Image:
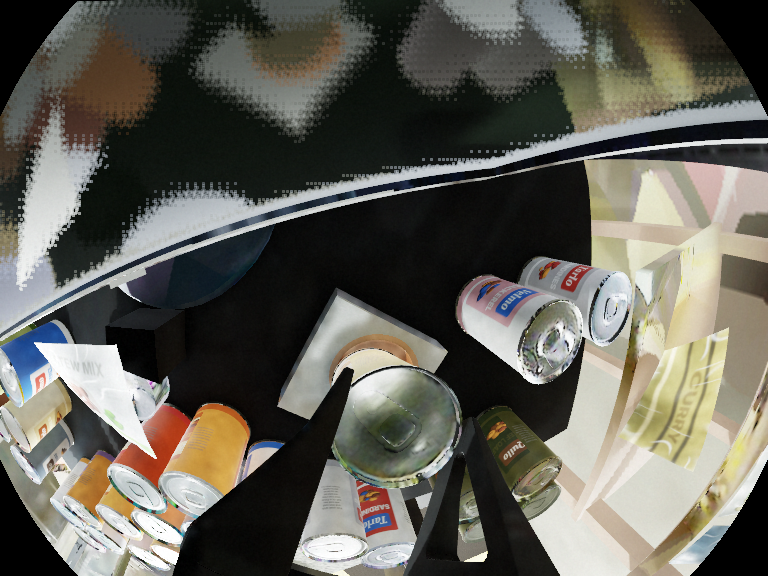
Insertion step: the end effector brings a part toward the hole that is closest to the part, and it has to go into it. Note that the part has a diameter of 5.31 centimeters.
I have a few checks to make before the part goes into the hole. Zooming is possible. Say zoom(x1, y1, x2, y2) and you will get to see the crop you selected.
zoom(270, 306, 540, 576)
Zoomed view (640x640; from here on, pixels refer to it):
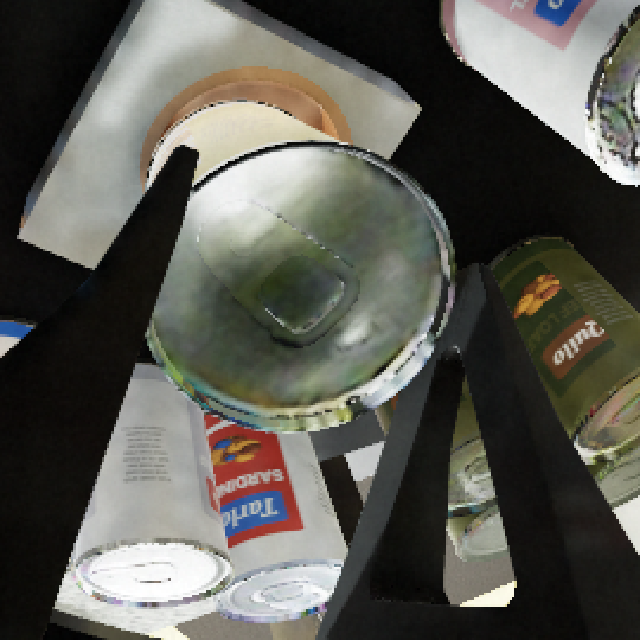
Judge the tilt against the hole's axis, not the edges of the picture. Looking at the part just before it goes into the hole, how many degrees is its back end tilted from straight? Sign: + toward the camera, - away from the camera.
+18.7°
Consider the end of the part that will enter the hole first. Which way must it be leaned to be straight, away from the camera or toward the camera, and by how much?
Toward the camera, 18.7°
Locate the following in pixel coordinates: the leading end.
(238, 190)
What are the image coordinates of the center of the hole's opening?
(248, 167)
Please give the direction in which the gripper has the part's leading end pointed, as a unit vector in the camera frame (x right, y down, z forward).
[-0.17, 0.13, 0.98]
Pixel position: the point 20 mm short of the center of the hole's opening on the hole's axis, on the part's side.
(260, 202)
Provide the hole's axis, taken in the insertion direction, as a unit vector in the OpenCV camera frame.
[-0.19, -0.20, 0.96]
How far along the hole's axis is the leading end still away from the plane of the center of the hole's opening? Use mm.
10.2 mm
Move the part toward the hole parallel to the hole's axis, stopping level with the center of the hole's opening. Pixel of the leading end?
(233, 173)
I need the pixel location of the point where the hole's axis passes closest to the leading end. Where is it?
(254, 184)
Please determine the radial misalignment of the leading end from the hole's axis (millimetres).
4.8
